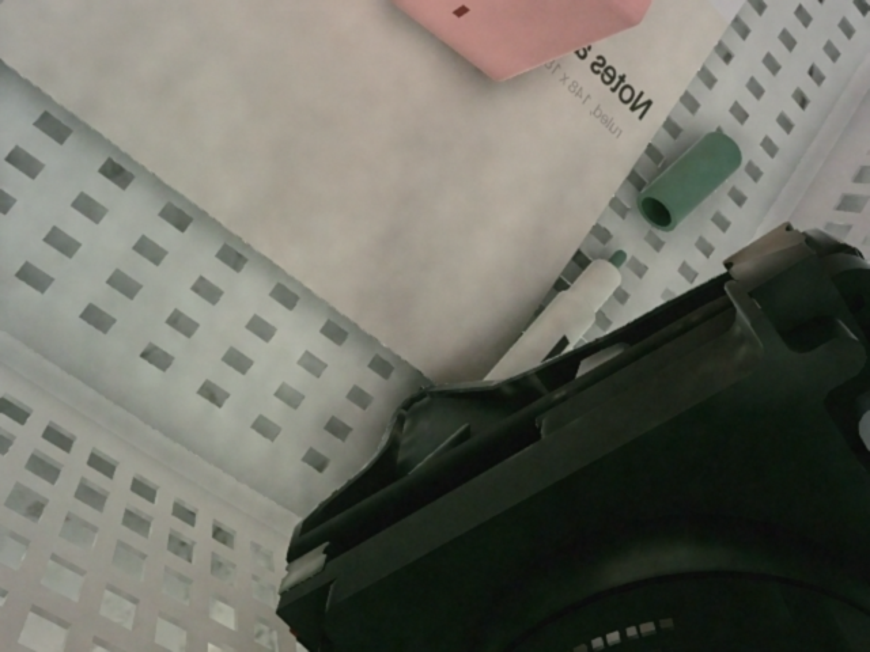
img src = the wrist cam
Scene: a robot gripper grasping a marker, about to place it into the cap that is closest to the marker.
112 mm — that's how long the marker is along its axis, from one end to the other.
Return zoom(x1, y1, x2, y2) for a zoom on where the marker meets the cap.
zoom(530, 160, 690, 320)
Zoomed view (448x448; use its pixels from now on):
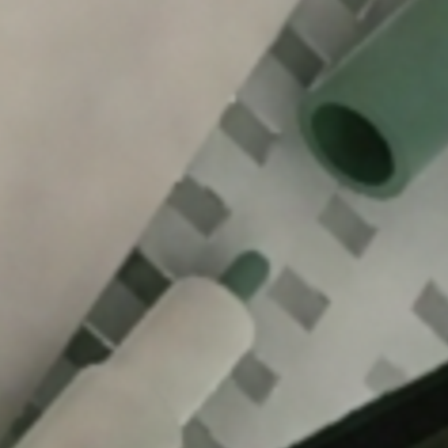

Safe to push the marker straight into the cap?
No. Swing the marker's rear end 5.4° toward the top of the picture and 5.9° further from the camera, pivoting on its leading end. Shift the marker 2 mm toward the top of the picture and 8 mm nearer to the camera. Then slide it straight in.
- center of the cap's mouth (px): [352, 144]
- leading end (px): [259, 258]
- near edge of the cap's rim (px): [373, 124]
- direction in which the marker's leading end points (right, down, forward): [0.64, -0.68, 0.37]
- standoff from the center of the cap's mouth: 12 mm
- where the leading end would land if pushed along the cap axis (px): [335, 187]
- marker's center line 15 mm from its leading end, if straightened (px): [161, 350]
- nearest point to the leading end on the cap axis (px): [274, 217]
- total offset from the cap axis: 8 mm
